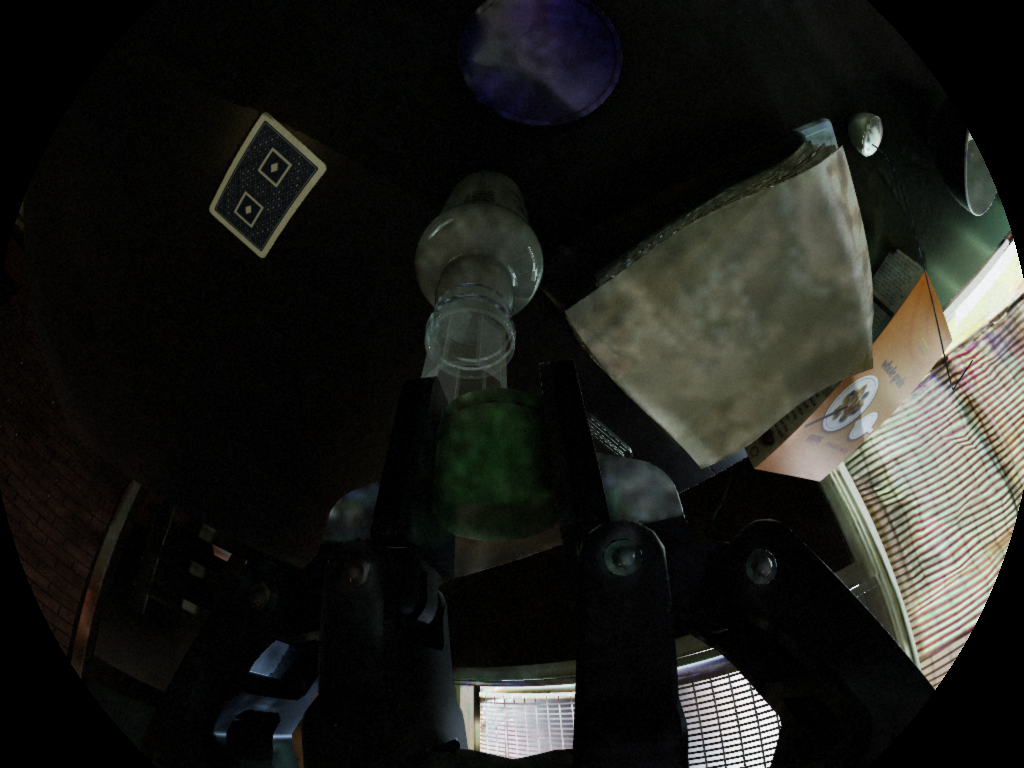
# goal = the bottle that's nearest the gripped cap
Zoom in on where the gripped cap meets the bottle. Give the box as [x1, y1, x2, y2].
[390, 280, 640, 530]
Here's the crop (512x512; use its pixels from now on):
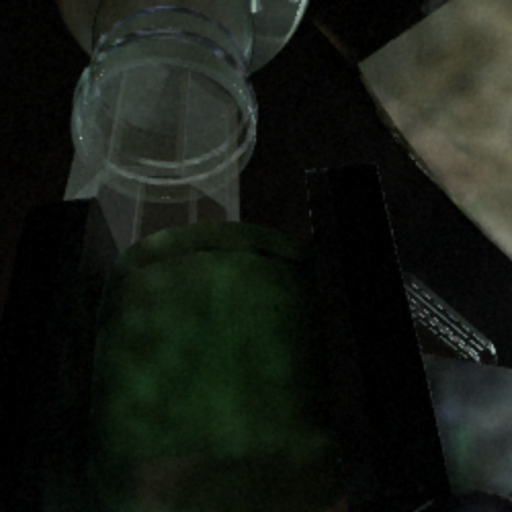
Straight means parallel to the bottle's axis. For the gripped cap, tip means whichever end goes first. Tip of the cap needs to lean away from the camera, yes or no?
Yes
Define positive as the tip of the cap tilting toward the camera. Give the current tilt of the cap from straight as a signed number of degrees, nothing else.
3
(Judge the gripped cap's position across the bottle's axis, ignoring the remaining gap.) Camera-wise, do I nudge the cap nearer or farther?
nearer
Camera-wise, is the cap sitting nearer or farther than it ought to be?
farther
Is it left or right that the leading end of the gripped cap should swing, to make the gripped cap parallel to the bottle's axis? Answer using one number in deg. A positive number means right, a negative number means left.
1
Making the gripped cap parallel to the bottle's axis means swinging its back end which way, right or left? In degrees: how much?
1° left
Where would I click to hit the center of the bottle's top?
x=152, y=232
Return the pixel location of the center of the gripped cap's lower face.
x=218, y=297
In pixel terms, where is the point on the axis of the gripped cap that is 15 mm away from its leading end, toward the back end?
x=220, y=421
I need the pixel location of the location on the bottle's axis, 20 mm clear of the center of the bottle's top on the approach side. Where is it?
x=139, y=385
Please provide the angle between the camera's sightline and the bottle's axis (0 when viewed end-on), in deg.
45
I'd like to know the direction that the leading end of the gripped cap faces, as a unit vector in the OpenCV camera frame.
[-0.04, -0.73, 0.68]
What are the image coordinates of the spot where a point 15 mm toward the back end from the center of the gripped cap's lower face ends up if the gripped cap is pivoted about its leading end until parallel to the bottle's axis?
x=218, y=417
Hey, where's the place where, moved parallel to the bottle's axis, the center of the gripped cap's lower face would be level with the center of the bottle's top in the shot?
x=218, y=255
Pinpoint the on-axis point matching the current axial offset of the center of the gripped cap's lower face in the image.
x=148, y=274
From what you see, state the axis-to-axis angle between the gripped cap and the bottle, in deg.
4
